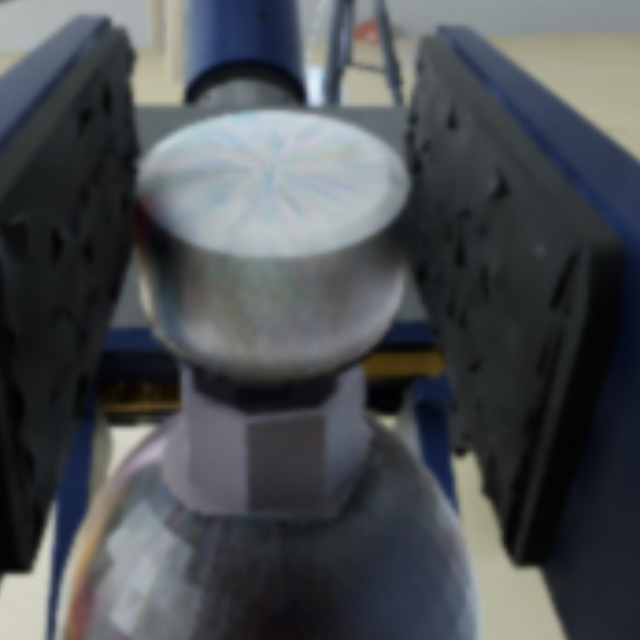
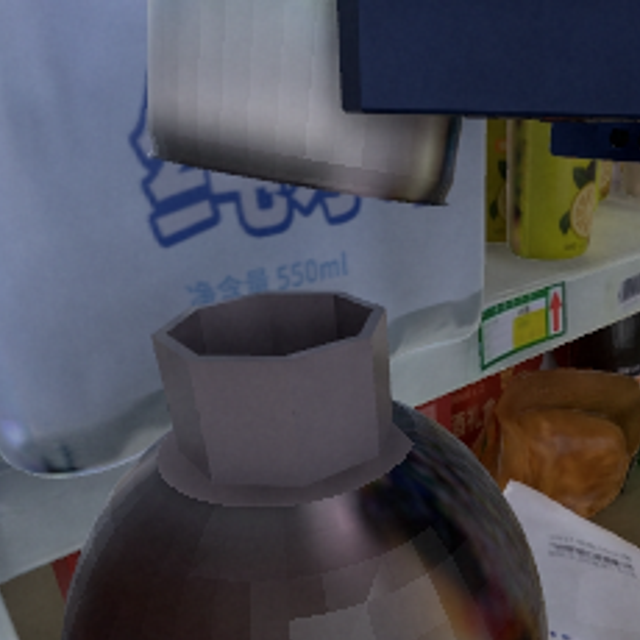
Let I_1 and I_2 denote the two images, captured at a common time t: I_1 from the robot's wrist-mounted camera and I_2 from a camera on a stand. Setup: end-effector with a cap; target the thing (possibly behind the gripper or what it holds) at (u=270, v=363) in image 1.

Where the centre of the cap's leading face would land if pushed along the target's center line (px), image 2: (320, 310)

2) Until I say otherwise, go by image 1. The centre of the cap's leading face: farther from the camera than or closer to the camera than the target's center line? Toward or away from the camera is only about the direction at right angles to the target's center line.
Closer

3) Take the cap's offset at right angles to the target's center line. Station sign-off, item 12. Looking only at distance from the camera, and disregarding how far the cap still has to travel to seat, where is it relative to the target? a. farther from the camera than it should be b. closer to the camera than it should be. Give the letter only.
b
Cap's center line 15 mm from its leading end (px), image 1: (271, 193)
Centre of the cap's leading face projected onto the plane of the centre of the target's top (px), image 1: (271, 388)
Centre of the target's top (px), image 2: (273, 320)
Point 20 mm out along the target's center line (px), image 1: (271, 234)
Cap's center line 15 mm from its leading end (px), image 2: (319, 22)

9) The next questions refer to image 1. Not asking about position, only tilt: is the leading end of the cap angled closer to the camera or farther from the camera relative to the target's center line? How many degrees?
Farther, 12.5 degrees

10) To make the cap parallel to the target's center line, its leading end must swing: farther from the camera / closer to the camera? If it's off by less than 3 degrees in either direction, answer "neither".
Closer
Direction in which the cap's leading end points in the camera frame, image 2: [-0.16, 0.91, 0.37]
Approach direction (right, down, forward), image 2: [0.03, 0.88, 0.47]
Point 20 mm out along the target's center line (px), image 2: (245, 129)
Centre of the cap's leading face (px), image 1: (272, 291)
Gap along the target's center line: 15 mm
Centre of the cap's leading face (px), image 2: (305, 180)

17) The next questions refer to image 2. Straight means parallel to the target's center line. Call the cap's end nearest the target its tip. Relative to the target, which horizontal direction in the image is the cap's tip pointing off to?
Left

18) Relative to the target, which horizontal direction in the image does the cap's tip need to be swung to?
Right
